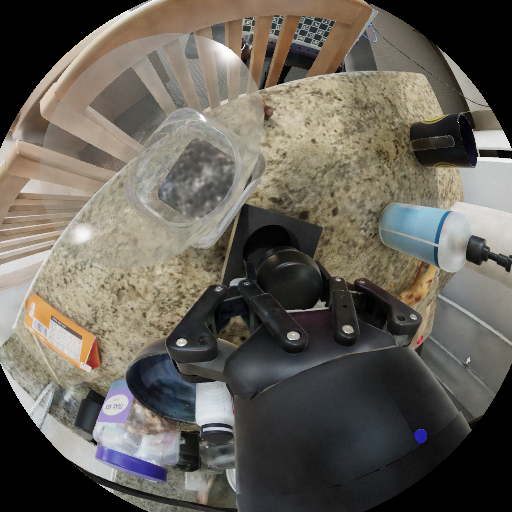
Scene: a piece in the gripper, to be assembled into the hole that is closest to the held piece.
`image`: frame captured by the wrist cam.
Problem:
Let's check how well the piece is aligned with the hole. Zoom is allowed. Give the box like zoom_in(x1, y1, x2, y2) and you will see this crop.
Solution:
zoom_in(170, 170, 330, 330)
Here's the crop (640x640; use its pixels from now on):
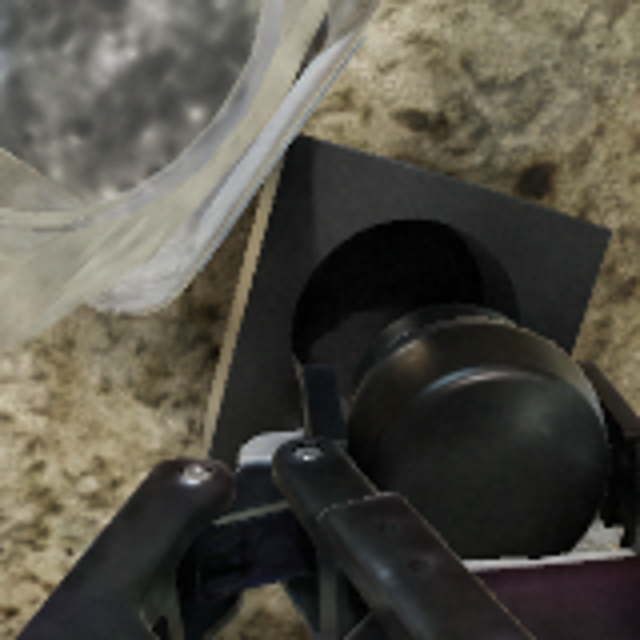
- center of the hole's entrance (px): [409, 336]
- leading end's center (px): [449, 401]
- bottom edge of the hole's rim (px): [406, 444]
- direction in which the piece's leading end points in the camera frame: [-0.05, -0.28, 0.96]
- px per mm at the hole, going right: 4.3
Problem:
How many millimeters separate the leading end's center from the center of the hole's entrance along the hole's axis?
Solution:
Can't tell exactly at this size: roughly 0 to 14 mm. A closer look would settle it.
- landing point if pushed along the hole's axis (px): [446, 397]
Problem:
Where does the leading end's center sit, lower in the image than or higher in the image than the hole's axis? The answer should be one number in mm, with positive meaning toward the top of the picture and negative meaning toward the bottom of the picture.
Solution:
-15
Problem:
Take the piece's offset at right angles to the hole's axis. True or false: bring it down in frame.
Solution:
False
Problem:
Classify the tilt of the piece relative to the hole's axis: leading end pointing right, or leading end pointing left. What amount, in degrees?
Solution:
6° right
